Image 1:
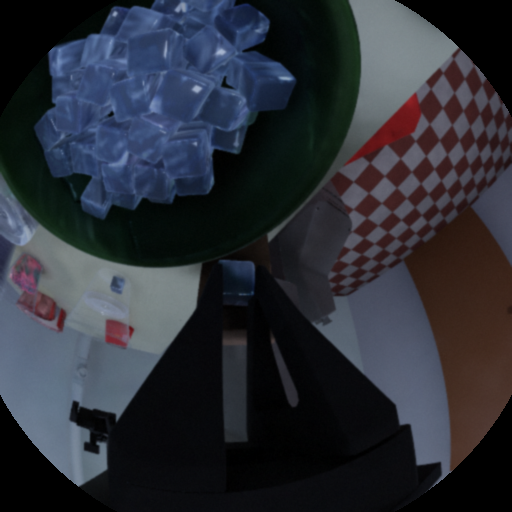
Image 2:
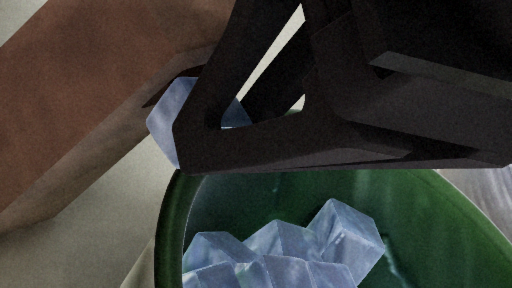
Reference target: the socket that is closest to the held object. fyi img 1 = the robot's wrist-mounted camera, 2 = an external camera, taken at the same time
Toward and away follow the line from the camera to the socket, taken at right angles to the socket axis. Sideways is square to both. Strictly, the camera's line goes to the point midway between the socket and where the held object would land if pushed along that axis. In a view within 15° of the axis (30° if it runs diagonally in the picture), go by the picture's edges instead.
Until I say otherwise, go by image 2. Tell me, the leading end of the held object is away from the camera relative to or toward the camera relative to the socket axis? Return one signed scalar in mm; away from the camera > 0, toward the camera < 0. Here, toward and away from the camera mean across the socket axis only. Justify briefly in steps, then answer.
Image 2: leading end at (182, 97), socket at (181, 83)
Image 1: leading end at (232, 289), socket at (228, 292)
Let g be the gap along the axis, d the offset away from image 2's camera, and s the offset to the right in image 2
s ≈ -1.8 mm
In image 2 it looks 3.0 mm out along the axis: 0.98 g + 0.22 d = 3.0
In image 1 it looks 0.8 mm out along the axis: 0.49 g + 0.72 d - 0.49 s = 0.8
Solving: g = 3.6 mm, d = -2.6 mm
Answer: -2.6
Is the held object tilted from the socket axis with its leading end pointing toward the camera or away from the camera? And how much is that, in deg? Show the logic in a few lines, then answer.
If it were straight, the held object would be seen about 78° from end-on
It's seen about 62° from end-on
Its back end leans 78 - 62 = 16° toward the camera, so its leading end points away from the camera
Answer: Away, 16°
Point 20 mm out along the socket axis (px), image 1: (220, 272)
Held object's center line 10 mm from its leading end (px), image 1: (234, 282)
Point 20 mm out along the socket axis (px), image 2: (222, 146)
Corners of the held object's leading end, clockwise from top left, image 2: (175, 73), (224, 75), (188, 119), (139, 119)
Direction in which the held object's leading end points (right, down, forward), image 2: [-0.49, -0.75, 0.44]
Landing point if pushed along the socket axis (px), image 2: (174, 85)
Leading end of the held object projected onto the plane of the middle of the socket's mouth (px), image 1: (233, 292)
